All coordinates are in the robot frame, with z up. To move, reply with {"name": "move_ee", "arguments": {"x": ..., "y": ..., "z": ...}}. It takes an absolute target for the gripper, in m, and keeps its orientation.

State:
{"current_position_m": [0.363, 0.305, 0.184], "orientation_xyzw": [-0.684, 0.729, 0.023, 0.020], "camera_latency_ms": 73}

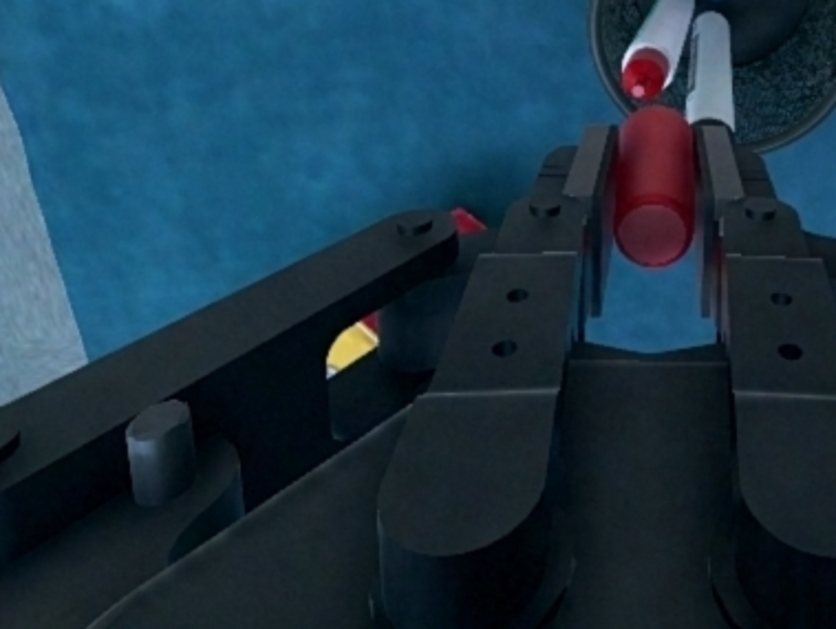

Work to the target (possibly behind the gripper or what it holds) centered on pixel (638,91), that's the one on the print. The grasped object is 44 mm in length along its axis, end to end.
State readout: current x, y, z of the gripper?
[0.363, 0.305, 0.184]
